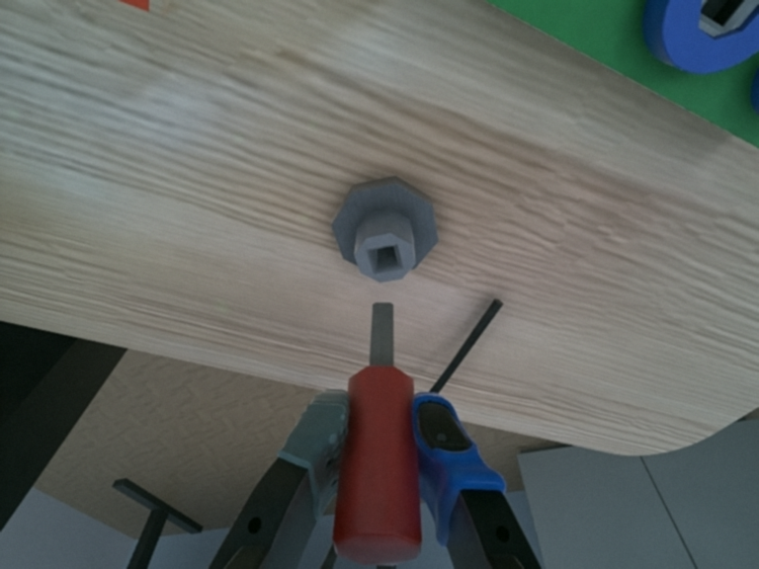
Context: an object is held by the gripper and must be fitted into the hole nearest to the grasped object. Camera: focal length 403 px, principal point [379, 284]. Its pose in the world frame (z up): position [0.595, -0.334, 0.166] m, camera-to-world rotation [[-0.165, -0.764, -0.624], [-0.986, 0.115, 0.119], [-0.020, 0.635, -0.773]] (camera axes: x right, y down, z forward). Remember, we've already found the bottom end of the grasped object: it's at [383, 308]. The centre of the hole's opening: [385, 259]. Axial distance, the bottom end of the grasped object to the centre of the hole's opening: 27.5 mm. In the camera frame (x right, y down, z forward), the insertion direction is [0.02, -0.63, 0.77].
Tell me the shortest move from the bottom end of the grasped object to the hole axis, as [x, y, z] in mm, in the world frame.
[2.0, -0.8, 0.0]
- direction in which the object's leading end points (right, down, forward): [0.02, -0.63, 0.78]
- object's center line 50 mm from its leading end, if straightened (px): [380, 433]
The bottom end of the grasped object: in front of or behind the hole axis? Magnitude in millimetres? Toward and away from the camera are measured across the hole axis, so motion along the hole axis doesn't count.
behind, 2.1 mm
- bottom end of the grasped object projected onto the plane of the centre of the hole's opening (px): [383, 263]
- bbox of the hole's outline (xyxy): [367, 245, 402, 273]
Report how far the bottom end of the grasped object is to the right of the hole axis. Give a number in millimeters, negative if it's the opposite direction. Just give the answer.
-0.4
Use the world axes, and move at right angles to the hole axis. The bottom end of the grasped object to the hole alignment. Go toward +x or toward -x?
+x
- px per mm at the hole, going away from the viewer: 2.0
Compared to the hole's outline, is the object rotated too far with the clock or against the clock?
with
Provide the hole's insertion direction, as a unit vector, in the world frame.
[0.00, 0.00, -1.00]
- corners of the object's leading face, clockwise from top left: [373, 300], [392, 300], [392, 315], [373, 315]
